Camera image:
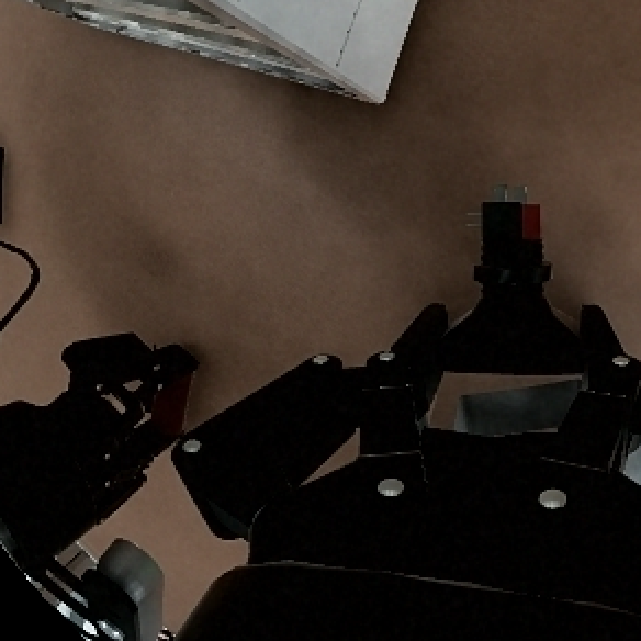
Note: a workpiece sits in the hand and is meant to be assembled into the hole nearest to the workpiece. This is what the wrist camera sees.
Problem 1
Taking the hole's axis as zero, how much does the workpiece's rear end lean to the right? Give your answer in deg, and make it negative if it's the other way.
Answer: +8.2

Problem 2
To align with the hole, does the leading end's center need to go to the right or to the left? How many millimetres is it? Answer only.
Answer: 0.0 mm

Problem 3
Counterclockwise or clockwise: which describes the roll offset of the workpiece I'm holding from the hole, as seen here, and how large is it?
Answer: Clockwise, 5.5°.

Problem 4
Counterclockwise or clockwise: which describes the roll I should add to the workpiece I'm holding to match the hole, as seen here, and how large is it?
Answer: Counterclockwise, 5.5°.

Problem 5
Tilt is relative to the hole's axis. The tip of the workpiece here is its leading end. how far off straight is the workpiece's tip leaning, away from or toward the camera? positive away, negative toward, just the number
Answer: -4.0°
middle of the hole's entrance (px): (522, 408)
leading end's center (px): (513, 358)
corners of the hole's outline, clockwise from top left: (459, 395), (580, 378), (597, 419), (451, 440)
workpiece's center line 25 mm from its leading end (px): (512, 294)
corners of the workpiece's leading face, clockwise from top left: (455, 343), (578, 344), (585, 374), (435, 371)
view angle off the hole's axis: 60.2 degrees
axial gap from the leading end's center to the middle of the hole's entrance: 21.9 mm
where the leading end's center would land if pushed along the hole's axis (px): (521, 408)
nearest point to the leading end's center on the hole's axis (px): (513, 358)
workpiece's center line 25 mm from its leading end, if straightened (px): (502, 296)
